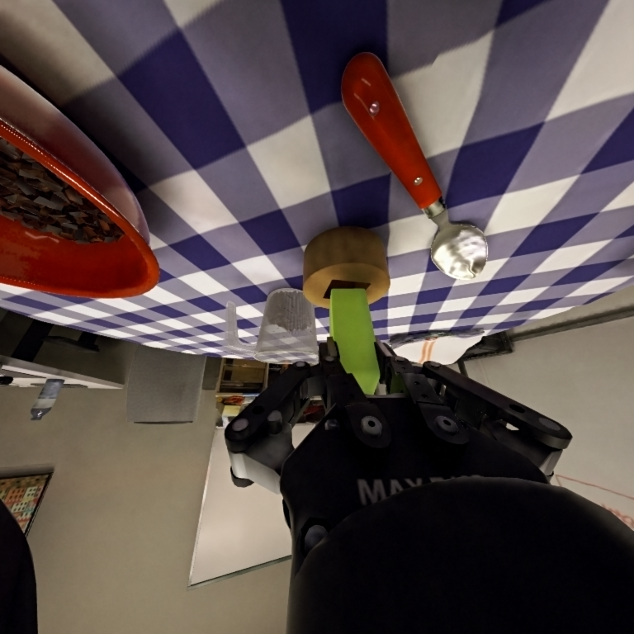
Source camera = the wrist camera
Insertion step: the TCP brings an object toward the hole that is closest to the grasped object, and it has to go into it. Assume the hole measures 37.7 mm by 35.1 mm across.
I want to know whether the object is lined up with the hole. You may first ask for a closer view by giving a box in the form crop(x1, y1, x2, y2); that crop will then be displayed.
crop(230, 250, 410, 430)
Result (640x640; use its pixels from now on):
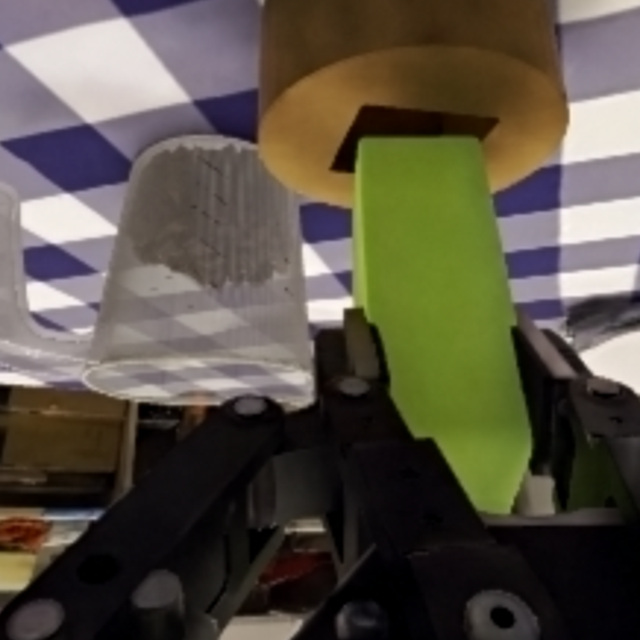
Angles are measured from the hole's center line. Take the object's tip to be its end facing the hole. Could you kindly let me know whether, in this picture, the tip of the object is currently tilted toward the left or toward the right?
The tip is tilted toward the left.
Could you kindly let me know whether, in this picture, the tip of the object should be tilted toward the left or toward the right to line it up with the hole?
The tip should be tilted toward the right.
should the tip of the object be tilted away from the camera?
no
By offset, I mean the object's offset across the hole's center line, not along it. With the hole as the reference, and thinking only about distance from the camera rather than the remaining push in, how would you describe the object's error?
Further from the camera than the target
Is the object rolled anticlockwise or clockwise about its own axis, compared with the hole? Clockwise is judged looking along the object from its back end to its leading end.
anticlockwise
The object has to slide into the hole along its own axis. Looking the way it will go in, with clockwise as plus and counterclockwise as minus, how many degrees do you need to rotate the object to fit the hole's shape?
+10.9°
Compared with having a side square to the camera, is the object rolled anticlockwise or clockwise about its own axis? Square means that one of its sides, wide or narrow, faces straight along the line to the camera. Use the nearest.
clockwise
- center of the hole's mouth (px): [409, 146]
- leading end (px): [411, 169]
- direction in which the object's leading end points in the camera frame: [0.00, -0.82, 0.58]
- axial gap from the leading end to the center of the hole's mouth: 3 mm
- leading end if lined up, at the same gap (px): [410, 156]
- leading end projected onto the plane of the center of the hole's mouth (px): [411, 159]
